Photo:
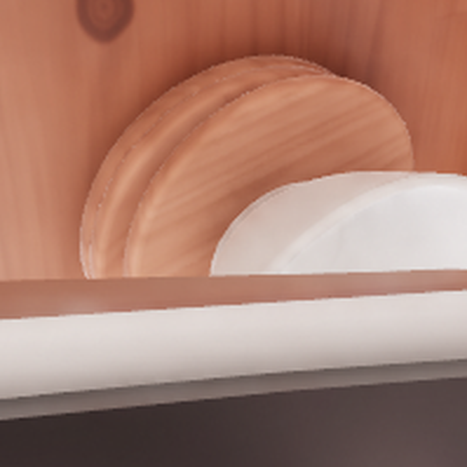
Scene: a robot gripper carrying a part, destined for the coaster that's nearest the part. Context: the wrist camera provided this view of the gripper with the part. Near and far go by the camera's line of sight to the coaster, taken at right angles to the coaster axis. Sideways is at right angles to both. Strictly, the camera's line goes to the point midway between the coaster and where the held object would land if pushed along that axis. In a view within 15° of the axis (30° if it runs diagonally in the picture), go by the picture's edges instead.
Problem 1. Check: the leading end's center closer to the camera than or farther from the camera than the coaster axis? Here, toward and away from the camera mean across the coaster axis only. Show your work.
Leading end at [279, 249], coaster at [287, 232]
Gap along the axis ≈ 8.1 mm
Pushed straight on, it lands at [263, 231]
Its miss has a component of 17.3 px closer to the camera
Scale that way ≈ 2.5 px/mm
Offset = 17.3 / 2.5 = 6.9 mm
Answer: closer
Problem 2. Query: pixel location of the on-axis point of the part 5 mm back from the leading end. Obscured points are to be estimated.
[290, 260]
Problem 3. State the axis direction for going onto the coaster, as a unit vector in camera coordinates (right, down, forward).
[-0.59, -0.48, 0.65]
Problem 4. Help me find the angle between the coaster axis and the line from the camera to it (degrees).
49 deg
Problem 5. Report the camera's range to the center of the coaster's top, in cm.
23.9 cm
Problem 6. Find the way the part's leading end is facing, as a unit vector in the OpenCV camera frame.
[-0.60, -0.49, 0.64]
